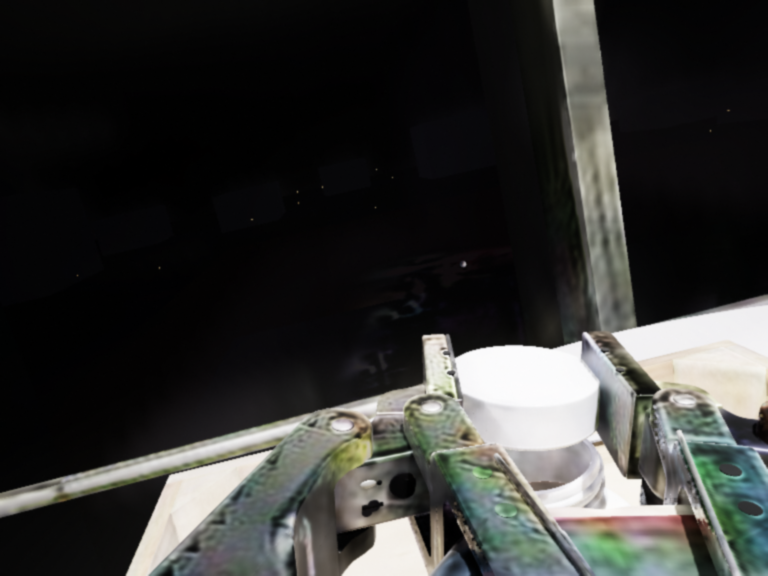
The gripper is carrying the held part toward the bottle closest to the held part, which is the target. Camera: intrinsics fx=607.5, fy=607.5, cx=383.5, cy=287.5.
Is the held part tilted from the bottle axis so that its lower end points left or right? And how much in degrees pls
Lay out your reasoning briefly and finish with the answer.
Lower end at (520, 412)
10 mm back along its center line: (520, 377)
If it were straight, that would be at (514, 378)
The difference has a component of 6.2 px right
At about 3.9 px/mm, that's 6.2 / 3.9 = 1.6 mm
Its rear end leans asin(1.6 / 10) = 9° that way, so its lower end points left
Answer: left, 9 deg

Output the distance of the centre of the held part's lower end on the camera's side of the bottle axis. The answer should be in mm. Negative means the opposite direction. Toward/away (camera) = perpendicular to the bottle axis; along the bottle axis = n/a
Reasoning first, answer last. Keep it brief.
Lower end at (520, 412), bottle at (531, 457)
Gap along the axis ≈ 15.4 mm
Pushed straight on, it lands at (528, 463)
Its miss has a component of 6.3 px closer to the camera
Scale that way ≈ 1.99 px/mm
Offset = 6.3 / 1.99 = 3.2 mm
Answer: 3.2

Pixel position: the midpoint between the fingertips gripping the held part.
(513, 365)

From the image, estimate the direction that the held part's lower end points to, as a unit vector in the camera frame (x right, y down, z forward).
[0.04, 0.97, 0.26]

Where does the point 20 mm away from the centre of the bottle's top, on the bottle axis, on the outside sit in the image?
(521, 391)
